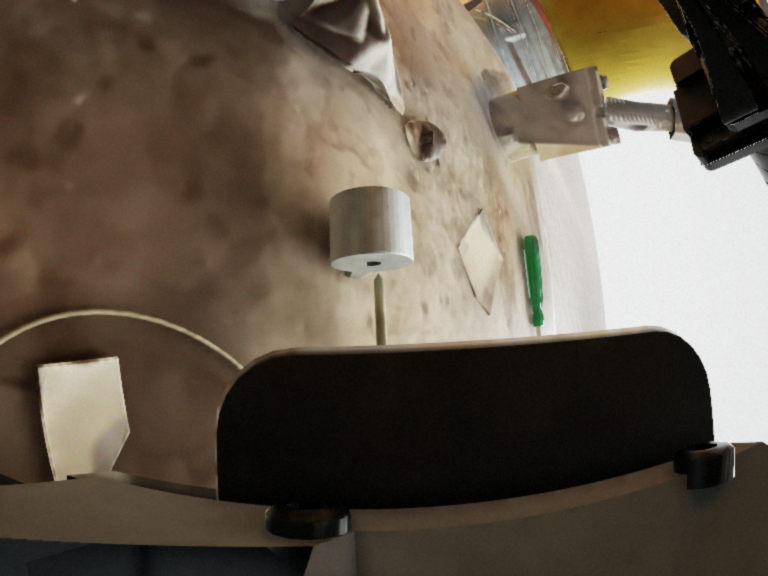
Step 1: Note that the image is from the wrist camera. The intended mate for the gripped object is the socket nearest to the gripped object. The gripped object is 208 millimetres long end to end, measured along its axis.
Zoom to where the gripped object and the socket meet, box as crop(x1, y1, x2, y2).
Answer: crop(340, 230, 440, 330)
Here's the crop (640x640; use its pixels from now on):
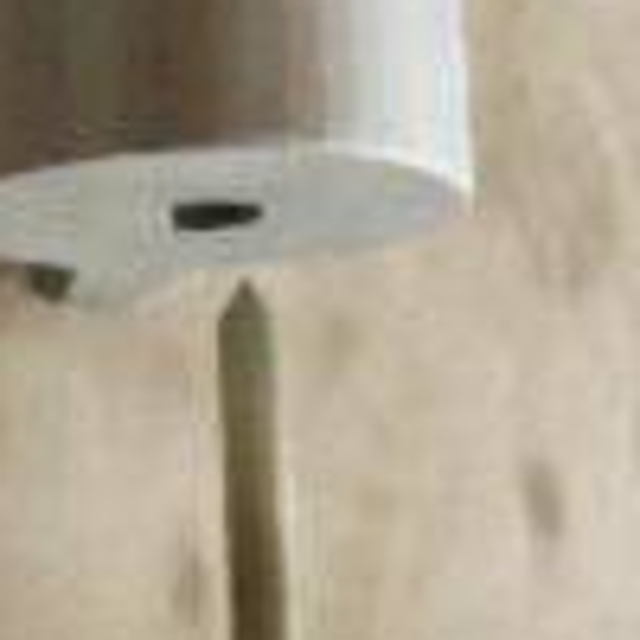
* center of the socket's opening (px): [204, 215]
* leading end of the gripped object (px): [246, 274]
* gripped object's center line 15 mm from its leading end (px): [258, 525]
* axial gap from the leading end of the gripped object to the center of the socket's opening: 3.6 mm
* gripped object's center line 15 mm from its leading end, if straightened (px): [258, 531]
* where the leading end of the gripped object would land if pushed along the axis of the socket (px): [244, 214]
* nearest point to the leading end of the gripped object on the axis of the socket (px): [207, 275]
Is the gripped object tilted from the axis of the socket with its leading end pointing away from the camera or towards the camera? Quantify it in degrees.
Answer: away, 8°
